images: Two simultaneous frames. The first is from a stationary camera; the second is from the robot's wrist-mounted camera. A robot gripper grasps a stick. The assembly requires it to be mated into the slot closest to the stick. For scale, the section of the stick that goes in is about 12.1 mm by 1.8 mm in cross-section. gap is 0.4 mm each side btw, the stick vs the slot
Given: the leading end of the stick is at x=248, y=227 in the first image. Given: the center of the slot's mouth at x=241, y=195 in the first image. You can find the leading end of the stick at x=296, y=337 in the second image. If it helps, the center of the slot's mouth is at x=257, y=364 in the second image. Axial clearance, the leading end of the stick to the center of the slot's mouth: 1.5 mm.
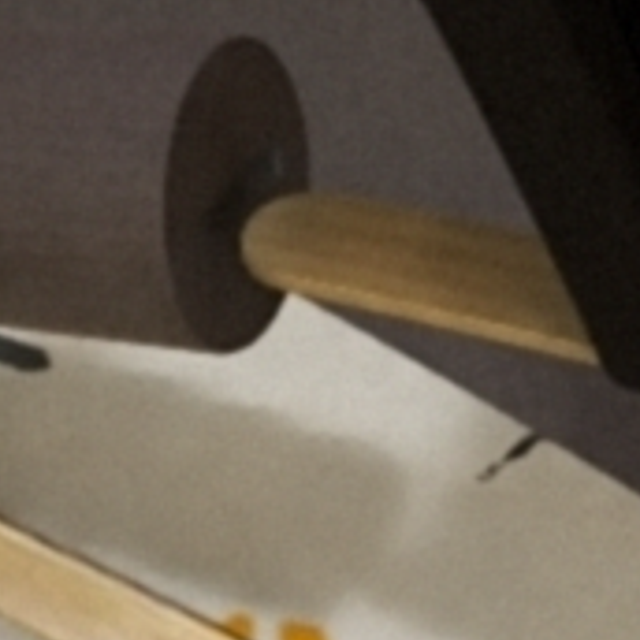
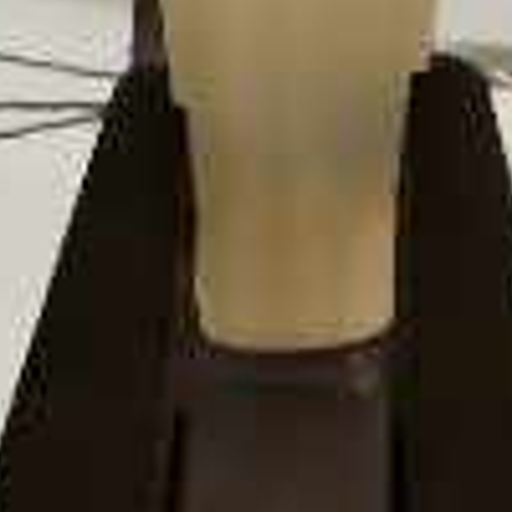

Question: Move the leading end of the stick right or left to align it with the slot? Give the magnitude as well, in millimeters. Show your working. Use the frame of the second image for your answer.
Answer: Leading end at x=296, y=337, slot at x=257, y=364
Gap along the axis ≈ 1.5 mm
Pushed straight in, it lands at x=296, y=341
Its miss has a component of 38.4 px right
Scale that way ≈ 15.34 px/mm
Offset = 38.4 / 15.34 = 2.5 mm
Answer: Left, 2.5 mm
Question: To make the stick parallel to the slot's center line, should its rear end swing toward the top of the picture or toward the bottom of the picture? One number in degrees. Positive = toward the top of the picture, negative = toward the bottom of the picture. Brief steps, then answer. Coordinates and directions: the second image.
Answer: Leading end at x=296, y=337
50 mm back along its center line: x=297, y=46
If it were straight, that would be at x=294, y=168
The difference has a component of 124.3 px toward the top of the picture
At about 21.43 px/mm, that's 124.3 / 21.43 = 5.8 mm
Its rear end leans asin(5.8 / 50) = 7° that way, so its leading end points toward the bottom of the picture
Answer: -7
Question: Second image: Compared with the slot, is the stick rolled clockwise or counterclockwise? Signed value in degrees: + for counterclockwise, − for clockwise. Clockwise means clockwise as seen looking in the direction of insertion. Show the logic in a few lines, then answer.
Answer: Across its leading end, its midline runs from x=234, y=341 to x=358, y=333
Matched to the slot, that would run from x=234, y=334 to x=358, y=340
So it's rolled about 7° counterclockwise
Answer: 7
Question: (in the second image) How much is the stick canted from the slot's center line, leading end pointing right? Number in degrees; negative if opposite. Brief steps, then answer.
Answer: Leading end at x=296, y=337
50 mm back along its center line: x=297, y=46
If it were straight, that would be at x=294, y=168
The difference has a component of 1.8 px right
At about 22.11 px/mm, that's 1.8 / 22.11 = 0.1 mm
Its rear end leans asin(0.1 / 50) = 0° that way
Answer: 0
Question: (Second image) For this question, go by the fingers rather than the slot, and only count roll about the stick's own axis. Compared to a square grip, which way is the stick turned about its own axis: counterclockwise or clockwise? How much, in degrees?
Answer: Counterclockwise, 6°
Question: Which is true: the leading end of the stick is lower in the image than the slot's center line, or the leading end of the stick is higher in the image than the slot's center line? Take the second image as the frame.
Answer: Higher
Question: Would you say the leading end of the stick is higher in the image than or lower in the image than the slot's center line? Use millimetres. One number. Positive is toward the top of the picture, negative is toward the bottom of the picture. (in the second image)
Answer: 1.6
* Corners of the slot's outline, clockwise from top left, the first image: x=271, y=149, x=275, y=175, x=210, y=244, x=205, y=216
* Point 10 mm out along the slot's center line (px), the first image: x=350, y=205
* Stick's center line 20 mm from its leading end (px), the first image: x=474, y=276
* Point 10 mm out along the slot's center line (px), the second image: x=254, y=341
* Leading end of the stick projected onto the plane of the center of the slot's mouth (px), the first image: x=232, y=226
